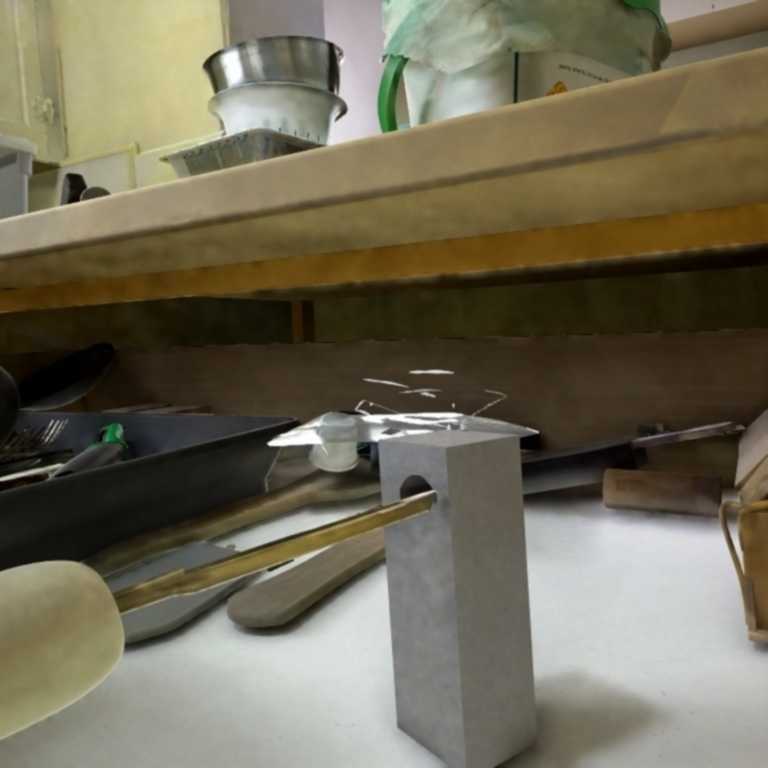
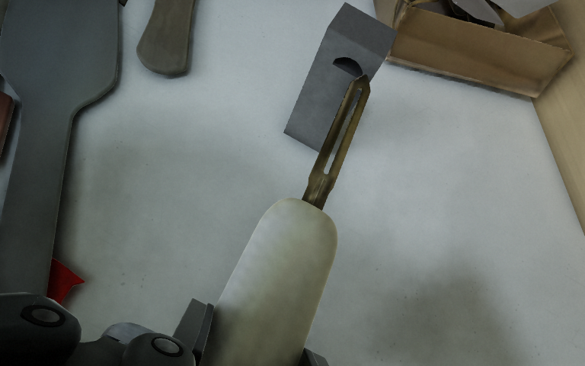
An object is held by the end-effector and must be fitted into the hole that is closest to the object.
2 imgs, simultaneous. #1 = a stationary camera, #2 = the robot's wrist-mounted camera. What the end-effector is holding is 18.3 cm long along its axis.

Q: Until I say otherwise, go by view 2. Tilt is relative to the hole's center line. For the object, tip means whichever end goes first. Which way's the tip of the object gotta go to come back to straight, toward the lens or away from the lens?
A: Away

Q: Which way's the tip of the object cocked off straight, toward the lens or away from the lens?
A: Toward

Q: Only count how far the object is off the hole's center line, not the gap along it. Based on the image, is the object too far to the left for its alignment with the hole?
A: No

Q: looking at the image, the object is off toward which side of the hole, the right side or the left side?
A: the right side
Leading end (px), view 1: [435, 491]
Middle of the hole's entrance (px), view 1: [417, 490]
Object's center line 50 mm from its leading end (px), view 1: [229, 574]
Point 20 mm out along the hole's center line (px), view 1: [344, 505]
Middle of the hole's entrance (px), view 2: [349, 65]
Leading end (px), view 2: [366, 74]
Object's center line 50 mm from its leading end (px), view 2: [326, 165]
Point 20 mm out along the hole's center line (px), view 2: [334, 93]
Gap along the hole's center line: 1.1 mm
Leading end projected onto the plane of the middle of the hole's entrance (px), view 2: [366, 73]
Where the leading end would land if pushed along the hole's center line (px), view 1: [439, 490]
